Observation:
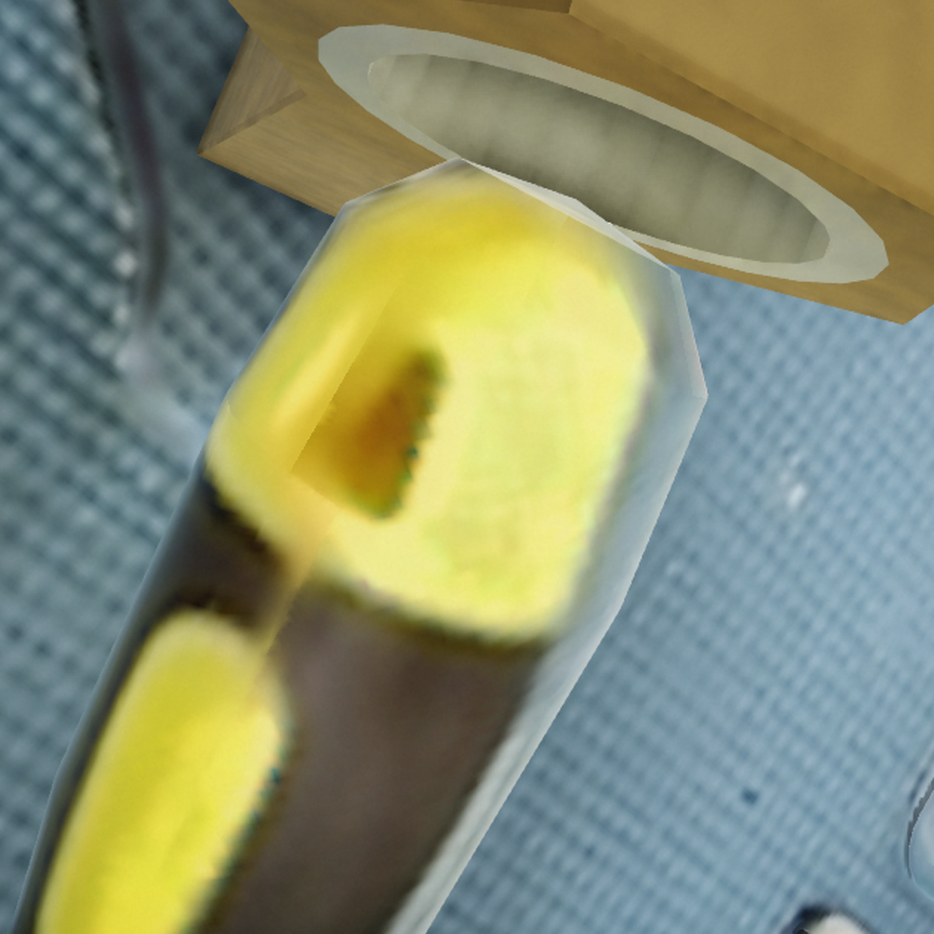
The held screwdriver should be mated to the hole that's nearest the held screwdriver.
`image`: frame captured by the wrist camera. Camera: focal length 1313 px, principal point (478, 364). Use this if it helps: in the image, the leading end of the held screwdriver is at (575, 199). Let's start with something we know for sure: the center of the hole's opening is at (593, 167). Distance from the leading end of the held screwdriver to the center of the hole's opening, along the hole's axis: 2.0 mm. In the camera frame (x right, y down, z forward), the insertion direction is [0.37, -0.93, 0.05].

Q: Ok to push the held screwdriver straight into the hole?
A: Not yet. Swing the held screwdriver's rear end 6 deg to the right and 11 deg toward the viewer, pivoting on its leading end. Then slide it straight in.
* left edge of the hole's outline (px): (361, 75)
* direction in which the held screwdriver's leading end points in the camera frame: [0.45, -0.88, -0.15]
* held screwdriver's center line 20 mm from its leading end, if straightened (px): (437, 543)
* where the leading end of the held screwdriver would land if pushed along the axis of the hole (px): (589, 164)
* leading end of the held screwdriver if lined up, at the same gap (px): (579, 201)
